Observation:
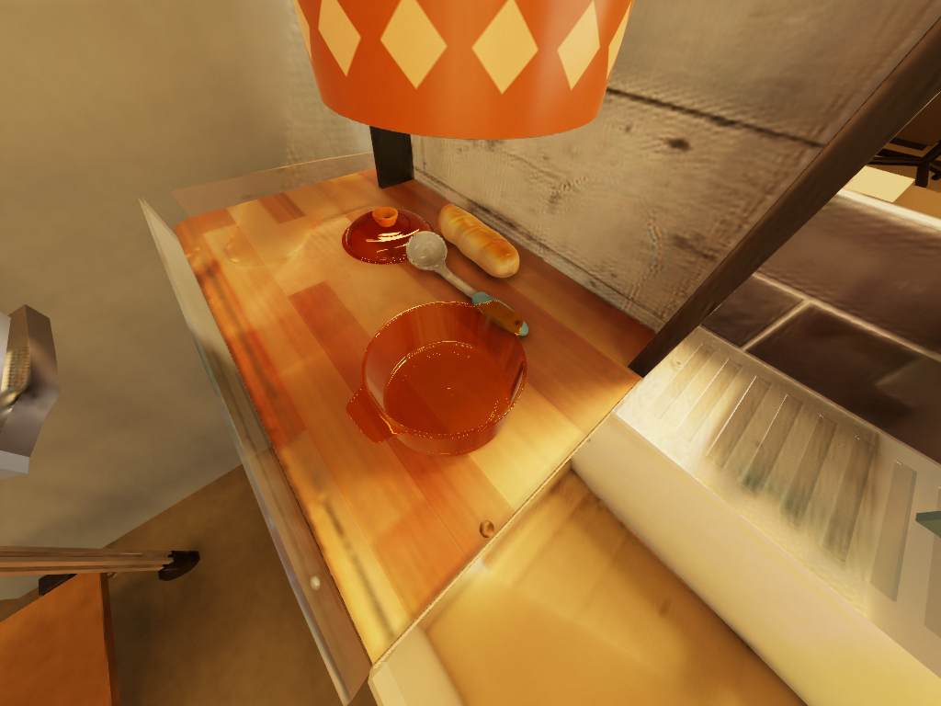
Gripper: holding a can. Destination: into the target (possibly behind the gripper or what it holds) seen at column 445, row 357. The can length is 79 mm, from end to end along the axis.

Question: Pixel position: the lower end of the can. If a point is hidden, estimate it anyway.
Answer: (462, 93)
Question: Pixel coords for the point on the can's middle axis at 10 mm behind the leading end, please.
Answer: (463, 31)
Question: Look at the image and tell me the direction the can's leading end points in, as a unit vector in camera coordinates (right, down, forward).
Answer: [-0.04, 0.60, 0.80]
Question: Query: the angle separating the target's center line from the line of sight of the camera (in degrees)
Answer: 35°
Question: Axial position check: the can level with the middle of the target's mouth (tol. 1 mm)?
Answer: No
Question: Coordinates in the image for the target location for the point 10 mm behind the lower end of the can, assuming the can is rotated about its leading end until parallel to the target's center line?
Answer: (463, 31)
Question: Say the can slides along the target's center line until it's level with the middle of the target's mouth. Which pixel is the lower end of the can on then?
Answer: (460, 346)
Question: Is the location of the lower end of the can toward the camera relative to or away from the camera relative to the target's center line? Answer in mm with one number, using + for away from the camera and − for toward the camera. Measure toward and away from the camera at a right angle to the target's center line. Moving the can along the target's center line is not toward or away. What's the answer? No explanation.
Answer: 7
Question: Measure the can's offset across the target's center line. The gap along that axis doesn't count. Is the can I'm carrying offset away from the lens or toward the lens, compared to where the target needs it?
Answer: It's offset away from the lens.
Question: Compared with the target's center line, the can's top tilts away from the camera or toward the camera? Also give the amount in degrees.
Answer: Away, 1°
